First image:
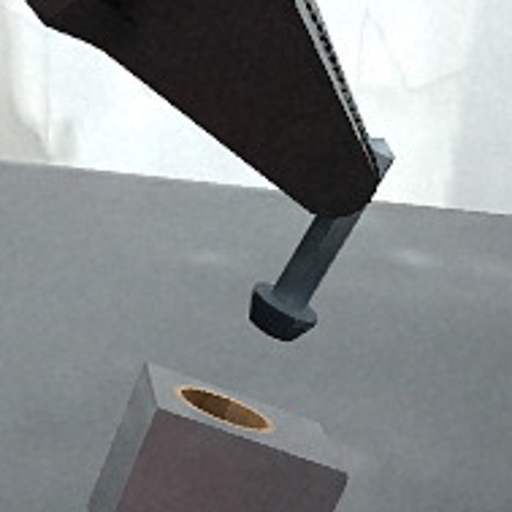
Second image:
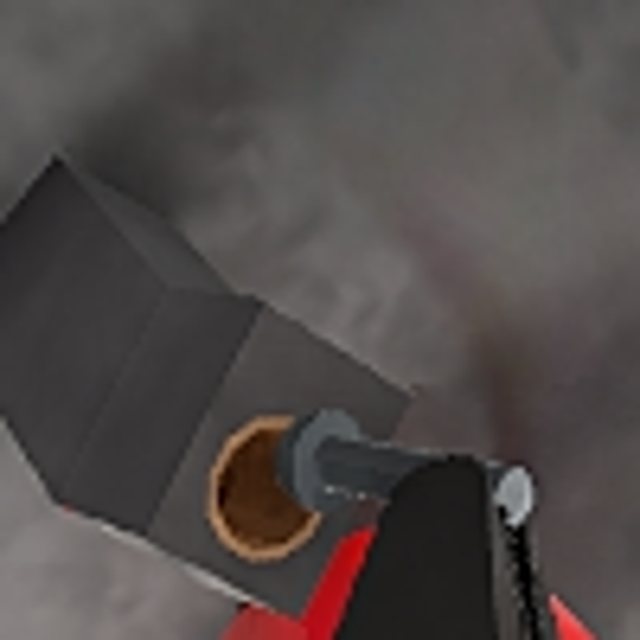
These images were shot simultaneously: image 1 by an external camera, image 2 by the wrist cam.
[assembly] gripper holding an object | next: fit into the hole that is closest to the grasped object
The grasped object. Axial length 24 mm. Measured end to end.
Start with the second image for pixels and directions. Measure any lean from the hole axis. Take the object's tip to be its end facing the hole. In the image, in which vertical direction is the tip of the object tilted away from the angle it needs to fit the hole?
Down

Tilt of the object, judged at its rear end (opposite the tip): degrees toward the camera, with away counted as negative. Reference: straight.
-11.1°

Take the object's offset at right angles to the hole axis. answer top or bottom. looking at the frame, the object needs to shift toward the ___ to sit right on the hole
bottom

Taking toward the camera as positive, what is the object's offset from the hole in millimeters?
3.6 mm

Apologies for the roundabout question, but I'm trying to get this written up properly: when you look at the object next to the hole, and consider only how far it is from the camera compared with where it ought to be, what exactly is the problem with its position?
It's too close to the camera
